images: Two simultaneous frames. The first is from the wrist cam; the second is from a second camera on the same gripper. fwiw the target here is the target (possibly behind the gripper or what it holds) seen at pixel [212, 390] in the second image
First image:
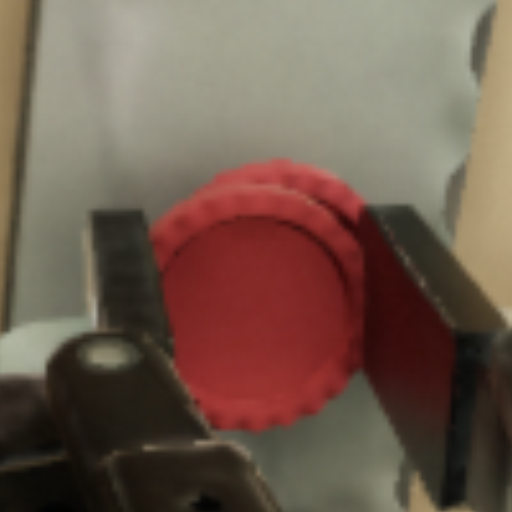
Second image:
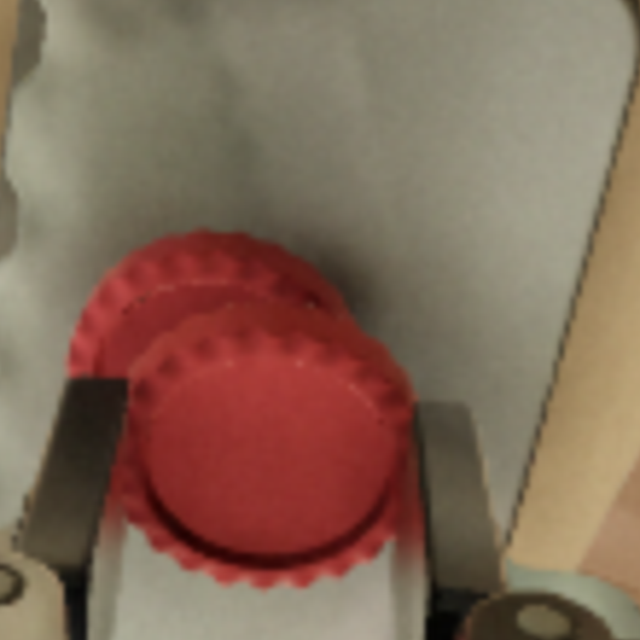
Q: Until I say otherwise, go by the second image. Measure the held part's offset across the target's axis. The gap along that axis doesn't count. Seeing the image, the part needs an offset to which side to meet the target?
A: The left
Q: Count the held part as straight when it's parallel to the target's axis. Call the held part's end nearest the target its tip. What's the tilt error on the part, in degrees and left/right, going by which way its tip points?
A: 5° left
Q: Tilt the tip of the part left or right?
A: Right
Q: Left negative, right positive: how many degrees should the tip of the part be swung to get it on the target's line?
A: 5°
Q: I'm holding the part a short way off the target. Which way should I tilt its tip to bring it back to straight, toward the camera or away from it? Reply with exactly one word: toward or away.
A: away
